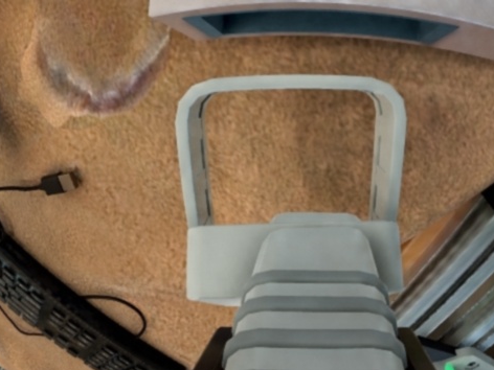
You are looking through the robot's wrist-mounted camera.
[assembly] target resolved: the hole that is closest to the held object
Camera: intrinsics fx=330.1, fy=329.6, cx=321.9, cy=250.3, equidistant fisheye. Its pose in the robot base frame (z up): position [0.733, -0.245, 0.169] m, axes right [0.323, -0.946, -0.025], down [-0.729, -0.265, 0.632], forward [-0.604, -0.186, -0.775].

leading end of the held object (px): (290, 75)
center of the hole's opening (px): (320, 22)
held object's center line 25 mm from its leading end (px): (290, 144)
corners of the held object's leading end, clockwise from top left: (193, 80), (388, 78), (369, 78), (211, 80)
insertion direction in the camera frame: [0.04, -0.92, -0.39]
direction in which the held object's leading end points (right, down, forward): [0.02, -0.88, -0.48]
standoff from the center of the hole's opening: 20 mm
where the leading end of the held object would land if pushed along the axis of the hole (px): (293, 21)
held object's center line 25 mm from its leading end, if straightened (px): (288, 145)

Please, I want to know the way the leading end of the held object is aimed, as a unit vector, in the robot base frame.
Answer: [0.94, 0.30, -0.18]

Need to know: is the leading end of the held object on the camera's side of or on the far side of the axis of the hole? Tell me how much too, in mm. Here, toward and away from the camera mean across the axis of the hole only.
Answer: 0 mm

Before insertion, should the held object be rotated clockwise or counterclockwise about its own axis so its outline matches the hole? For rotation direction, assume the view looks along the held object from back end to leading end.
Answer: counterclockwise

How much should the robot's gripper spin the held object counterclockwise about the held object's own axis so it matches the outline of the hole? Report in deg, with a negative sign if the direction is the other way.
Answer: 6

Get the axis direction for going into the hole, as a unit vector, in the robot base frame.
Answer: [0.92, 0.28, -0.28]

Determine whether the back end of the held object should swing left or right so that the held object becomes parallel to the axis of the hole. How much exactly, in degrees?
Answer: 1° left

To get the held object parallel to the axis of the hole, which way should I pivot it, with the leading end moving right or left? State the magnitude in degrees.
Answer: 1° right

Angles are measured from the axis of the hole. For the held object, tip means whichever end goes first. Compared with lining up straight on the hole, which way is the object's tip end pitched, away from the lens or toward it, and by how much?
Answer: Toward the lens, 6°

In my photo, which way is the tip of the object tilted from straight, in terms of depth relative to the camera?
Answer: Toward the camera
